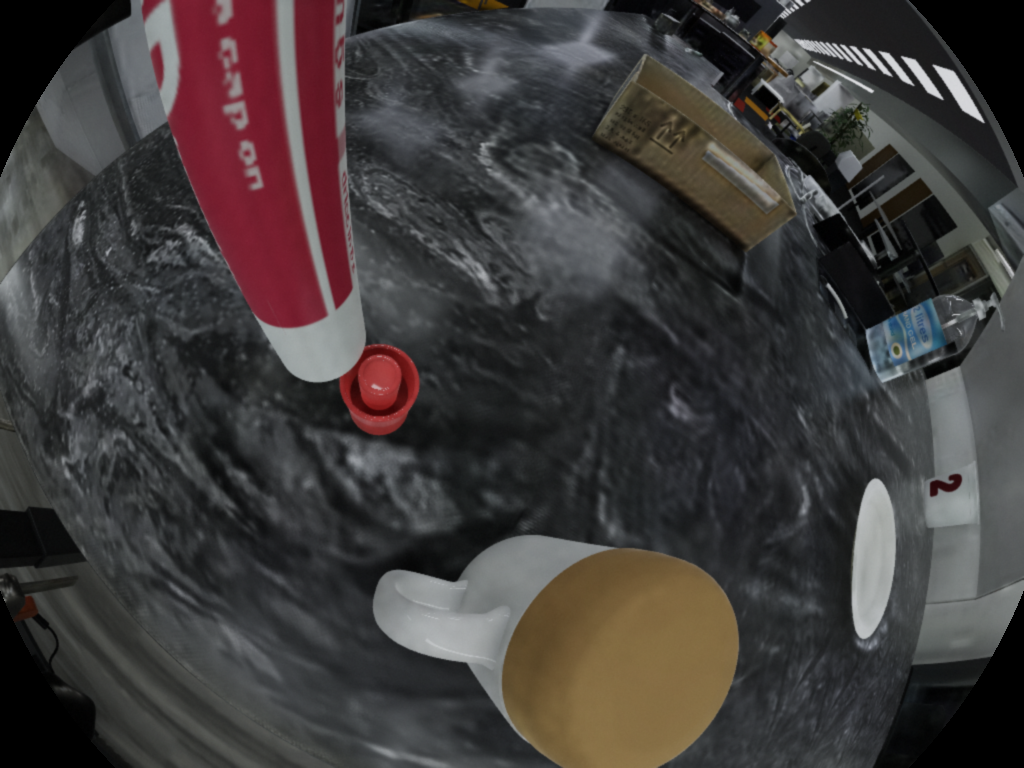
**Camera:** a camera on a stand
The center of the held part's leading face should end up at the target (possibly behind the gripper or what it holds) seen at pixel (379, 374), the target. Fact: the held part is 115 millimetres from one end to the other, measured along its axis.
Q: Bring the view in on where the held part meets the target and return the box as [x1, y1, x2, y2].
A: [230, 230, 440, 440]
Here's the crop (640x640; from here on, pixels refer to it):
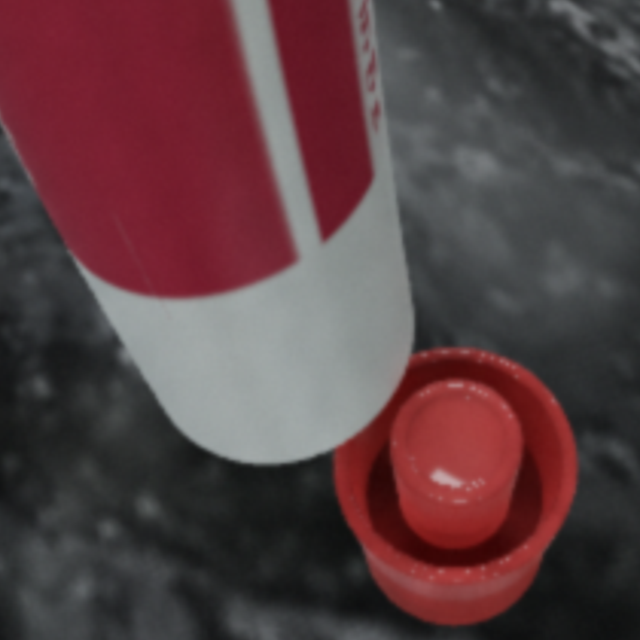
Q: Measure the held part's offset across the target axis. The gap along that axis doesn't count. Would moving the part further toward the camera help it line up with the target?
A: Yes
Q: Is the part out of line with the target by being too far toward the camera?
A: No
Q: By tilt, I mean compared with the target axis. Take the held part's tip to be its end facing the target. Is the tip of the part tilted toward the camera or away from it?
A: toward
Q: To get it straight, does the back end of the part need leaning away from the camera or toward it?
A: Toward the camera
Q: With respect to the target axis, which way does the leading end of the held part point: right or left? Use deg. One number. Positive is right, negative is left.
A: 4
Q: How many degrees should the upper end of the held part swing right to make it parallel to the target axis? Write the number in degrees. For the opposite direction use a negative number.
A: 4
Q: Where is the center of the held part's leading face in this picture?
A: (282, 341)
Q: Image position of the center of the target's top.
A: (456, 439)
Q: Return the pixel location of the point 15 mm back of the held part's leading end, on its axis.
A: (230, 195)
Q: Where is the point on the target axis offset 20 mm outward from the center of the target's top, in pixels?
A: (462, 321)
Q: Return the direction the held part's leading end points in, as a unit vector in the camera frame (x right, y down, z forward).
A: [-0.24, 0.39, 0.89]
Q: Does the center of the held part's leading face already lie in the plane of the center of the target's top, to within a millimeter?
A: no
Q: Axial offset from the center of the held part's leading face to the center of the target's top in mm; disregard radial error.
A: 12.1 mm
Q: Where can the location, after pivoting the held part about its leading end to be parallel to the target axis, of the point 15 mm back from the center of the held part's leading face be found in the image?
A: (250, 220)
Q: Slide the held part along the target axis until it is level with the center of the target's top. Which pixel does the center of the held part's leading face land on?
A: (302, 410)
